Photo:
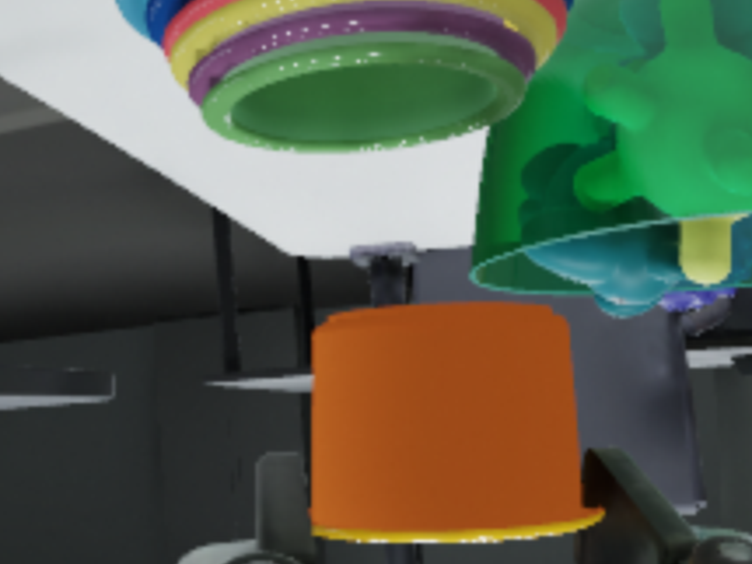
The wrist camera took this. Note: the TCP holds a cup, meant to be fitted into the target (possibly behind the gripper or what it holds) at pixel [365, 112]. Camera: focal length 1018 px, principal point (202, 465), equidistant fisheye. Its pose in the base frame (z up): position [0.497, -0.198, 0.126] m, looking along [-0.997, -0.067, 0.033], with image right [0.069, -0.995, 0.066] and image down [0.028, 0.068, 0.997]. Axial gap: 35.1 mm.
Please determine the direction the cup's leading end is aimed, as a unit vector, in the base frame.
[0.03, -0.02, -1.00]

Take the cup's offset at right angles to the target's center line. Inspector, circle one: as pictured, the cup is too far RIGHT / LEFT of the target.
Right

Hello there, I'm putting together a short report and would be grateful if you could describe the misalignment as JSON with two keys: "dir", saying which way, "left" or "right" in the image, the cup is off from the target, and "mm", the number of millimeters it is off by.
{"dir": "right", "mm": 9.2}

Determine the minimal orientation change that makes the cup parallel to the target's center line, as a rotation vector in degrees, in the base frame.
[1, 2, 0]

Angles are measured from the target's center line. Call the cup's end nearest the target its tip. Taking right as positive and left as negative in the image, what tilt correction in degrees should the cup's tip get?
-2°

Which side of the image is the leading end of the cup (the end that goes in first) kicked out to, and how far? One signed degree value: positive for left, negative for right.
-2°

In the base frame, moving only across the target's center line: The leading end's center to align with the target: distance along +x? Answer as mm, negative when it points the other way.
-3.0

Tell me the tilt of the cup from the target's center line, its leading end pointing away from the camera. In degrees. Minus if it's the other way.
-1
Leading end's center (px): (439, 313)
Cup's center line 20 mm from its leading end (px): (444, 436)
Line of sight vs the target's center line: 73°
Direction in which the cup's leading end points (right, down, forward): [-0.04, -1.00, -0.06]
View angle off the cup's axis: 85°
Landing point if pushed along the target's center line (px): (419, 107)
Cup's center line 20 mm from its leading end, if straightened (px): (448, 436)
